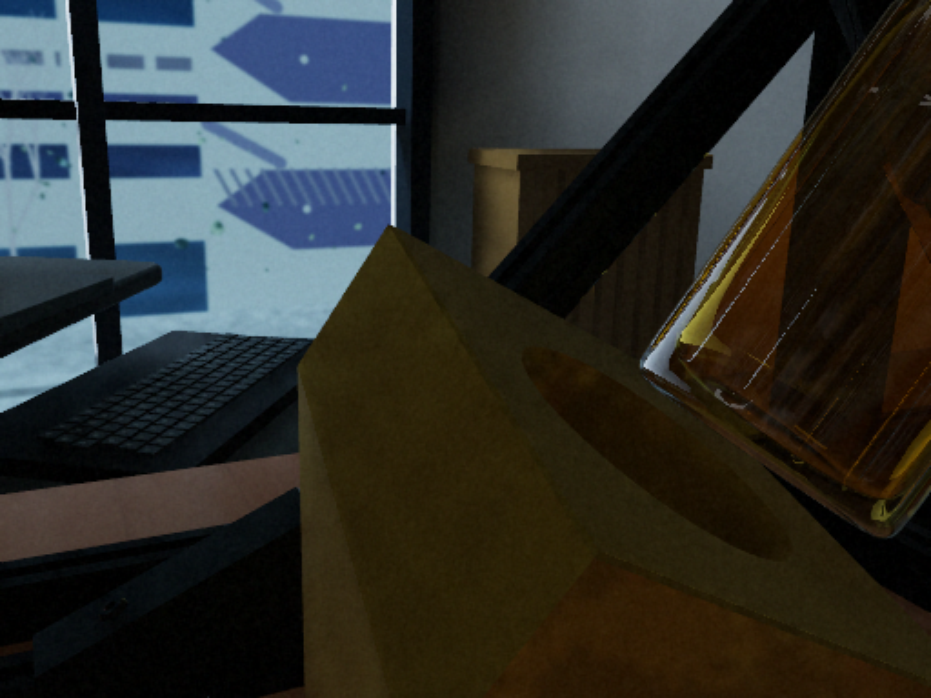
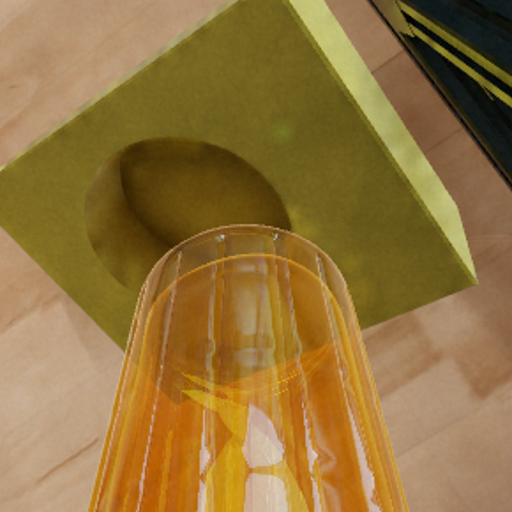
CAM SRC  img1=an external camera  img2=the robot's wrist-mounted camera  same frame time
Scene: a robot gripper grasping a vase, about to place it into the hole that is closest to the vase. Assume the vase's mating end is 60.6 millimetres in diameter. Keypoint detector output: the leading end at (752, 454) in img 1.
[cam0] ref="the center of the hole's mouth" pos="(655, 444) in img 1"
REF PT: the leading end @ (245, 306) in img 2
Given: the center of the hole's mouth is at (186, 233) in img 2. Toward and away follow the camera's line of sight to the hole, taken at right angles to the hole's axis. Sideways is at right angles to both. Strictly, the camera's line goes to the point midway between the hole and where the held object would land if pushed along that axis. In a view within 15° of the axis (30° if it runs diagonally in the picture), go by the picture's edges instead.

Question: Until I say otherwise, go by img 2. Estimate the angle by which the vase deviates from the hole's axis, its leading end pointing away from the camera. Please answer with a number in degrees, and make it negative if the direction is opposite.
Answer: 4
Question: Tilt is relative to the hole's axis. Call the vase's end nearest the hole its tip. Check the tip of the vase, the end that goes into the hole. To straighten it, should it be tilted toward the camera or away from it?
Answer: Toward the camera
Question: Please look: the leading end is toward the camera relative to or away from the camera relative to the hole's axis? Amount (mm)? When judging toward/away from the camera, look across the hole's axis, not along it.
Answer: away, 12.6 mm
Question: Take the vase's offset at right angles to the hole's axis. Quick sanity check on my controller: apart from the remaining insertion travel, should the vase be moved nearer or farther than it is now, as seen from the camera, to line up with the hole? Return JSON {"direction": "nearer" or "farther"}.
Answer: {"direction": "nearer"}
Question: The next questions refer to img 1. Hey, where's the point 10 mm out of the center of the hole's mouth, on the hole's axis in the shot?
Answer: (688, 403)
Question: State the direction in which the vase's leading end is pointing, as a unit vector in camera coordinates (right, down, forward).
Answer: [-0.57, 0.82, 0.06]
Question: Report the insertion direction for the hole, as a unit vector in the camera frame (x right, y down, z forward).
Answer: [-0.55, 0.79, 0.26]
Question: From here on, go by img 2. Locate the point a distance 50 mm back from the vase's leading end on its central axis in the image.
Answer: (248, 470)
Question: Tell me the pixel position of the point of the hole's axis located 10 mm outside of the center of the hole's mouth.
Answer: (176, 255)
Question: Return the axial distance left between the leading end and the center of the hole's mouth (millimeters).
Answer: 6.3 mm
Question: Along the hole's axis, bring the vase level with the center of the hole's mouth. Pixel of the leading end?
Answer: (249, 292)
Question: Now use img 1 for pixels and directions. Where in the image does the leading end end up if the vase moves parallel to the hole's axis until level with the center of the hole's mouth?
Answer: (733, 477)
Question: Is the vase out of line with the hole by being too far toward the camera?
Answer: No
